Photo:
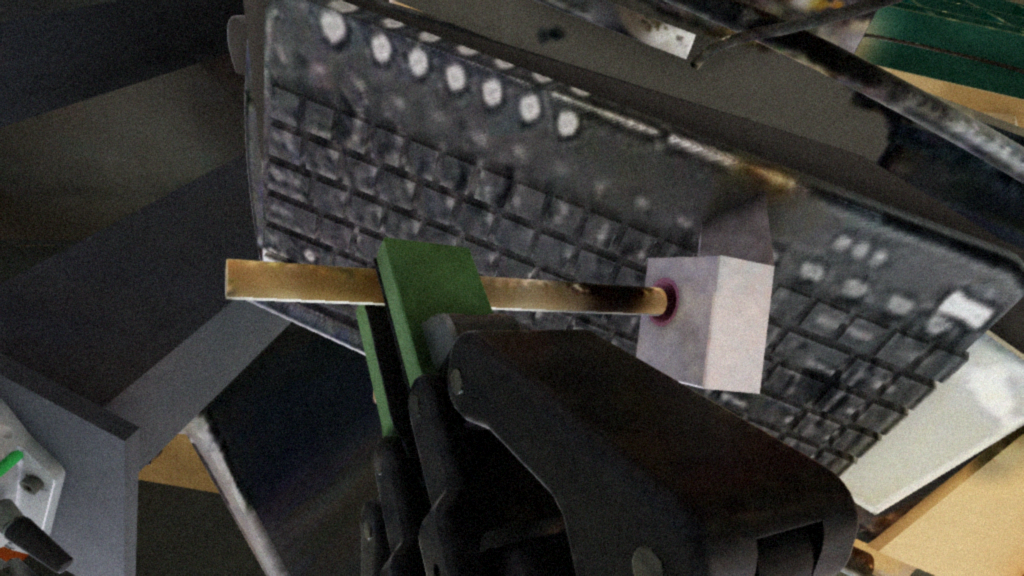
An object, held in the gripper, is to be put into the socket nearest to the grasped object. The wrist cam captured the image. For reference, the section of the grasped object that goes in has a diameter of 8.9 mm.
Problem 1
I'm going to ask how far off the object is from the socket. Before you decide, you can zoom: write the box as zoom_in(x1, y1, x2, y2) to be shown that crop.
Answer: zoom_in(550, 240, 700, 390)
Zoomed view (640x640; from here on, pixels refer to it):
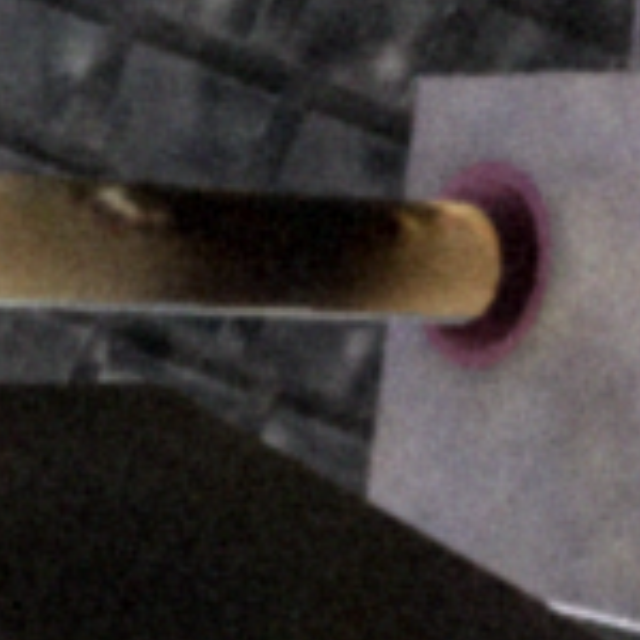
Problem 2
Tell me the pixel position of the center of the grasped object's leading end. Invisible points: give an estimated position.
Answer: [460, 263]
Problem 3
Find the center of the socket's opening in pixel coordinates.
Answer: [480, 263]
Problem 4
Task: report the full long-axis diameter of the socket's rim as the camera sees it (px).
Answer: 173
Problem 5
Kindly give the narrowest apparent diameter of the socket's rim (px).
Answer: 111
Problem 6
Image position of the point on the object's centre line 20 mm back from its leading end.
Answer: [244, 252]
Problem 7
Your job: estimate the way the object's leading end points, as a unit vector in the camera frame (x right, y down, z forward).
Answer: [0.87, 0.05, 0.48]
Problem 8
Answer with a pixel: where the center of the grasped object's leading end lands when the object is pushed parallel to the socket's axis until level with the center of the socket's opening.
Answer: [504, 270]
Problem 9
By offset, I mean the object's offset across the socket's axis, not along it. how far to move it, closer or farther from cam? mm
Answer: farther, 2.9 mm
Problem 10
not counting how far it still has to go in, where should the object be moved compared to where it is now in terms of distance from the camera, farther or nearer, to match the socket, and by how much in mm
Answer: farther, 2.9 mm
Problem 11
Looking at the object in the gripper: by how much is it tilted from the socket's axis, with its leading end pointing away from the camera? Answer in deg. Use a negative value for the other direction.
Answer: 5
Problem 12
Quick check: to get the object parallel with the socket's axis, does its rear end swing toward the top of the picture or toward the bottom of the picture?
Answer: up
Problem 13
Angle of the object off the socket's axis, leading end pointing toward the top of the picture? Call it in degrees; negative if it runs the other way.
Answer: 5
